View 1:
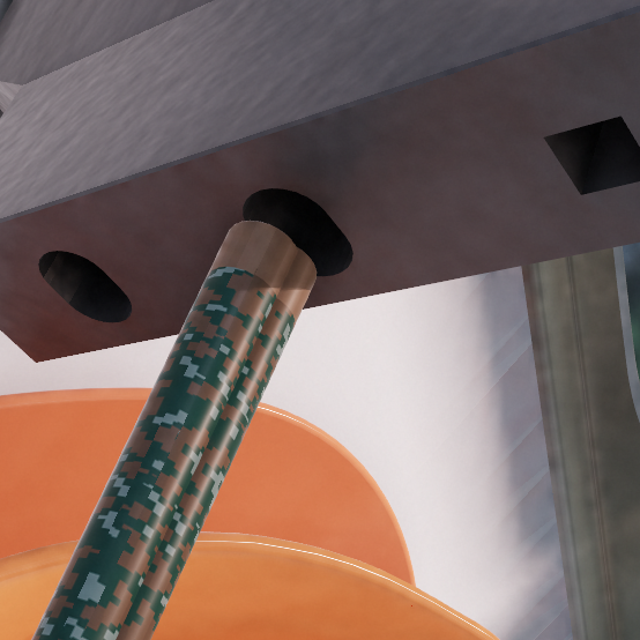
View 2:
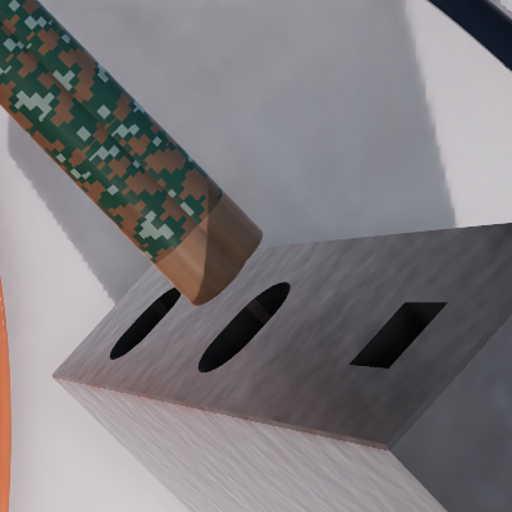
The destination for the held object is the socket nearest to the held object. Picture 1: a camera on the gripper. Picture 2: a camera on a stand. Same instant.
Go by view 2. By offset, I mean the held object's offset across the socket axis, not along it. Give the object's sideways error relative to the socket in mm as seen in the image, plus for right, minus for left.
+4 mm

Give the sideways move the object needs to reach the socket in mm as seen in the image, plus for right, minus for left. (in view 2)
-4 mm

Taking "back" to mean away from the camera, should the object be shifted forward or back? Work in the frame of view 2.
back

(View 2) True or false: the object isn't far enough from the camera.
True

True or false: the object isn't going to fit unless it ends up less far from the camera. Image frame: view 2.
False
